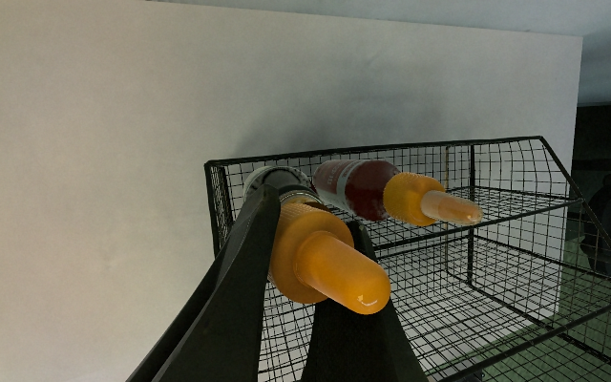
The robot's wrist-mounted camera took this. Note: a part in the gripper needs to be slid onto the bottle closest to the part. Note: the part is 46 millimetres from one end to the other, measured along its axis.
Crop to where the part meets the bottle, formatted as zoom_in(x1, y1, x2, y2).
zoom_in(190, 142, 430, 382)
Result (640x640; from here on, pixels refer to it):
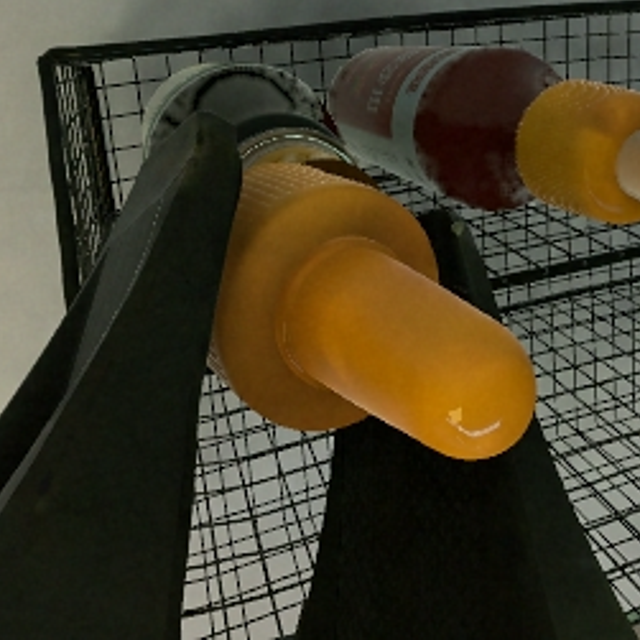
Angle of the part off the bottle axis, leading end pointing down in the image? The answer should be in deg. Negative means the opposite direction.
4
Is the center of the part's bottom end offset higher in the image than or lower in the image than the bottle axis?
Lower
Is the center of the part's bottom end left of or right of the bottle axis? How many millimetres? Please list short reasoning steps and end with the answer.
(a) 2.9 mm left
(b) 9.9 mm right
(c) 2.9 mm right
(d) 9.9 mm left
Leading end at x=276, y=270, bottle at x=321, y=233
Gap along the axis ≈ 9.5 mm
Pushed straight on, it lands at x=263, y=250
Its miss has a component of 58.0 px left
Scale that way ≈ 5.83 px/mm
Offset = 58.0 / 5.83 = 9.9 mm
=> d
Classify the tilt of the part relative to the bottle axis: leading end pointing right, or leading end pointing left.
Left
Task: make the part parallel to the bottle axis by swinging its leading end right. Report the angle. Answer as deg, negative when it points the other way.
9
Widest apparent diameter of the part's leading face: 223 px
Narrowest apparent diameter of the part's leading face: 194 px
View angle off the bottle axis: 25°
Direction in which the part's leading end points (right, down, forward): [-0.43, -0.04, 0.90]
